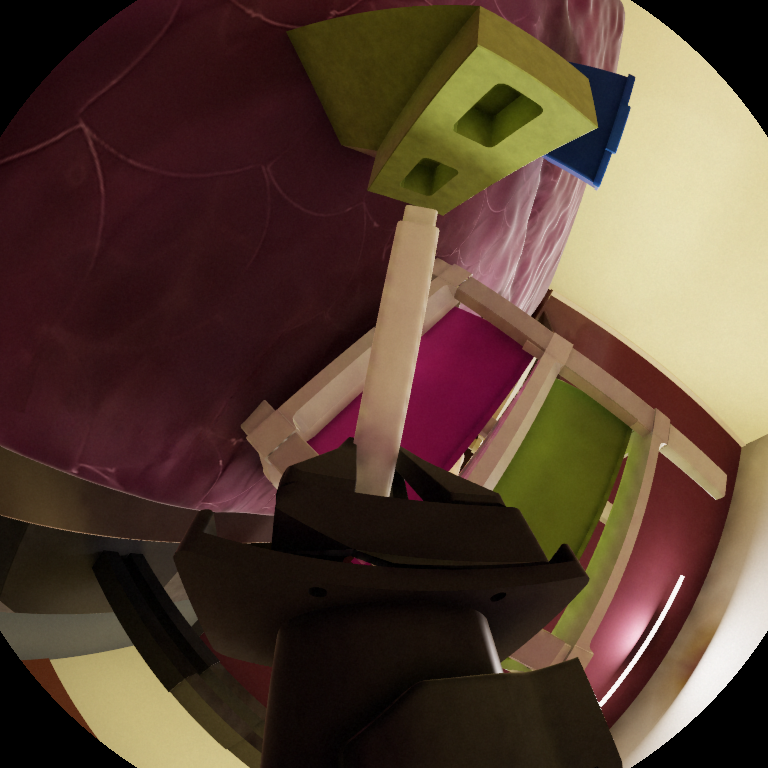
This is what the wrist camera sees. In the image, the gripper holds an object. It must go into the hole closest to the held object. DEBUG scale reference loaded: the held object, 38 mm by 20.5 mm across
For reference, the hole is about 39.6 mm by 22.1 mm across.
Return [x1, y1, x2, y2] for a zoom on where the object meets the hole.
[230, 70, 650, 490]
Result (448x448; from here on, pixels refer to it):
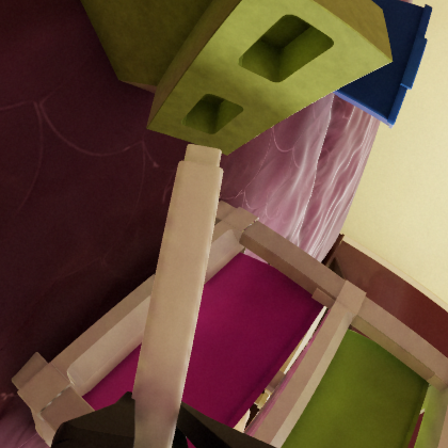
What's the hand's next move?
Swing the object's back end 6.1 degrees away from the camera, pivoting on its leading end. Turn it 21.2 degrees clockwise, as seen from its back end. Move the object 3.2 mm away from the camera. Then guide it straight in.
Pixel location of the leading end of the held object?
[202, 163]
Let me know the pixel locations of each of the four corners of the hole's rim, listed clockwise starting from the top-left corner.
[206, 92], [246, 108], [213, 135], [179, 123]
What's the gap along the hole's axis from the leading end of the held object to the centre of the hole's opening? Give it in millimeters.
32.2 mm
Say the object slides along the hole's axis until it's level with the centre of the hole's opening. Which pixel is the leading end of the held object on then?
[211, 113]
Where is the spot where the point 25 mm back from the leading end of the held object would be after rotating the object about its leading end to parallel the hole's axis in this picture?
[194, 208]
